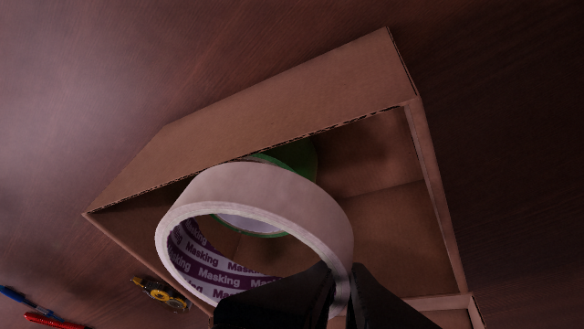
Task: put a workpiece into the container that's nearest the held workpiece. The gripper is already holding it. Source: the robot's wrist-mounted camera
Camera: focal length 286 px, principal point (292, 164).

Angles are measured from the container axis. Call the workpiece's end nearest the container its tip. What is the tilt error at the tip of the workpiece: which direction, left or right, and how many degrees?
Right, 5°
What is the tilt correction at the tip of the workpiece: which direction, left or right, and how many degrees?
Left, 5°
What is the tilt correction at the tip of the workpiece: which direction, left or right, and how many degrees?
Left, 5°
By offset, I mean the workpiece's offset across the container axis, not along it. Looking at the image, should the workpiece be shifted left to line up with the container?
No
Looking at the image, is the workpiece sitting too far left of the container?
Yes
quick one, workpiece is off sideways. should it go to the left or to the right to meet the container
to the right
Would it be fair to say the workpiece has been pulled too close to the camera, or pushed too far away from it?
pulled
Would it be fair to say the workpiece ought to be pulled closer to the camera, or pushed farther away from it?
pushed
